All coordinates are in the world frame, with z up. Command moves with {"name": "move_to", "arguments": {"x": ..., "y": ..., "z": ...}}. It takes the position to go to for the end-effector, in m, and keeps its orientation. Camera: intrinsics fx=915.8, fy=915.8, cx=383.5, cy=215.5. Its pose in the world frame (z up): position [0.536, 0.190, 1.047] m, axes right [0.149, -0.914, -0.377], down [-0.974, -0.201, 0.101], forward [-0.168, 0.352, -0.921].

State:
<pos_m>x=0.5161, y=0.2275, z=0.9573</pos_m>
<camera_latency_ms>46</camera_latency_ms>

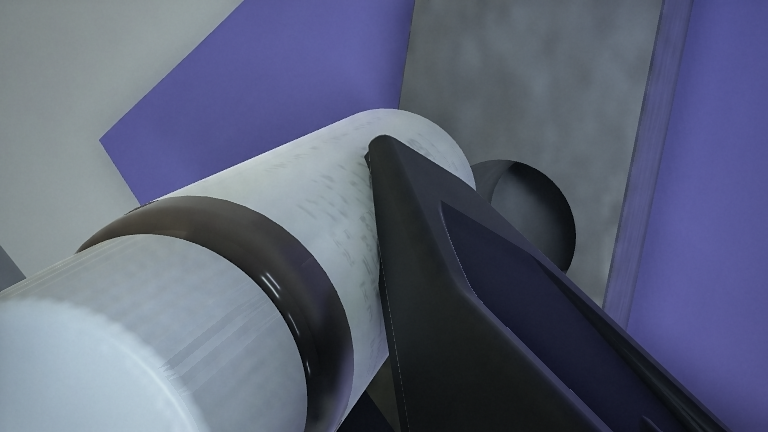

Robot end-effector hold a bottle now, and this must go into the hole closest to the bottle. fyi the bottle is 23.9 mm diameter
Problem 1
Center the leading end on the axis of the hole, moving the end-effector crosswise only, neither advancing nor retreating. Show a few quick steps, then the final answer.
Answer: Now at x=0.5161, y=0.2275, z=0.9573
Move by x=-0.0080, y=-0.0079, z=0.0000
x: 0.5161 - 0.0080 = 0.5081
y: 0.2275 - 0.0079 = 0.2196
z: 0.9573 + 0.0000 = 0.9573
=> {"name": "move_to", "arguments": {"x": 0.5081, "y": 0.2196, "z": 0.9573}}
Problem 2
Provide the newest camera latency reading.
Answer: 46 ms
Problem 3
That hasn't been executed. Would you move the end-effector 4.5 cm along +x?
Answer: {"name": "move_to", "arguments": {"x": 0.5611, "y": 0.2275, "z": 0.9573}}
